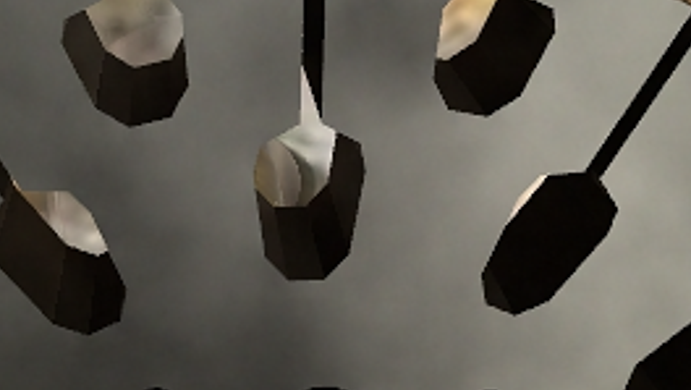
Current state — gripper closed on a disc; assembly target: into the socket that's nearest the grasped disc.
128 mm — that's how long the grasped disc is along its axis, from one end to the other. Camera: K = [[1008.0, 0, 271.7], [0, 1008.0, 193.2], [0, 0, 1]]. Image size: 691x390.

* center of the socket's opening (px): (242, 195)
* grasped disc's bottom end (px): (238, 176)
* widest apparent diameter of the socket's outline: 143 px
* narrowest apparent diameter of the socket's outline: 126 px
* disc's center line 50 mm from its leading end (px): (262, 350)
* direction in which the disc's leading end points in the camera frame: [-0.09, -0.46, 0.88]
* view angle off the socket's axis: 27.6°
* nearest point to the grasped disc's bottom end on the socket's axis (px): (245, 204)

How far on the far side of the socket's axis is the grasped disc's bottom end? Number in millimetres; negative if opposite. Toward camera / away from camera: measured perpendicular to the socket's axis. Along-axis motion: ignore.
-5.6

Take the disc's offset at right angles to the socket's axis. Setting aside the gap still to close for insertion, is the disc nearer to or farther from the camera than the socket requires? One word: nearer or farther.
nearer

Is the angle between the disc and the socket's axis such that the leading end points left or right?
right
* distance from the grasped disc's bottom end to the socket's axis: 5.6 mm
